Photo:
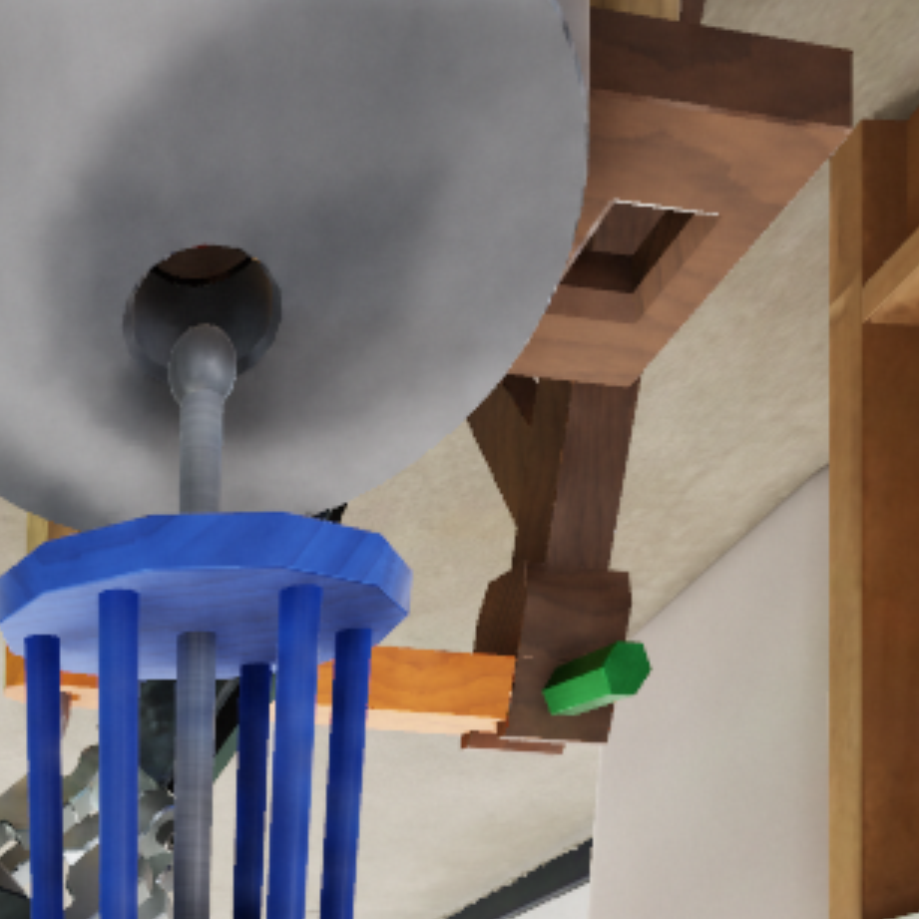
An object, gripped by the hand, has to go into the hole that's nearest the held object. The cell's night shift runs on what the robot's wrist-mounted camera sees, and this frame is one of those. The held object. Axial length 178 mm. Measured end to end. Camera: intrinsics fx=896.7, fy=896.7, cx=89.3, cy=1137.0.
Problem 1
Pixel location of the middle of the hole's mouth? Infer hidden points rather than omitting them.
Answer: (201, 322)

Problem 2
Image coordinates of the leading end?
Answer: (203, 329)

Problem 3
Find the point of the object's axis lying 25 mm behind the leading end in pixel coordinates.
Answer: (198, 572)

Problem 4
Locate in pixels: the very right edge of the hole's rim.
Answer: (276, 314)

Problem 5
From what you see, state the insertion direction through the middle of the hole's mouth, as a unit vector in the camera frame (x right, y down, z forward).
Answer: [0.01, -1.00, 0.00]

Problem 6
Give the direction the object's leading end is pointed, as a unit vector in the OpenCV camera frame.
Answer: [-0.01, -0.96, -0.27]

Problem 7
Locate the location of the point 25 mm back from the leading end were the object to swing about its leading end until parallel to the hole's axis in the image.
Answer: (201, 544)

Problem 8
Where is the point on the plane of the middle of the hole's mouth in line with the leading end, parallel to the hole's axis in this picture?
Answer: (203, 307)

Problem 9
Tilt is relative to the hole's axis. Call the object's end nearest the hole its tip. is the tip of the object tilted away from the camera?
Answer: no

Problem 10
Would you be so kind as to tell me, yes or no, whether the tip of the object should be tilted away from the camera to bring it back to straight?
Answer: Yes

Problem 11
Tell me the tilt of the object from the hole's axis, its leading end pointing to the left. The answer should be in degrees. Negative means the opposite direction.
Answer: -1

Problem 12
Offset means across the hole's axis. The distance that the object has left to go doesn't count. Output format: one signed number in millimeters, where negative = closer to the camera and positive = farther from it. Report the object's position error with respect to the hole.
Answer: -1.9

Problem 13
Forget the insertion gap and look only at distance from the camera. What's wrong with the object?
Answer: Too close to the camera.
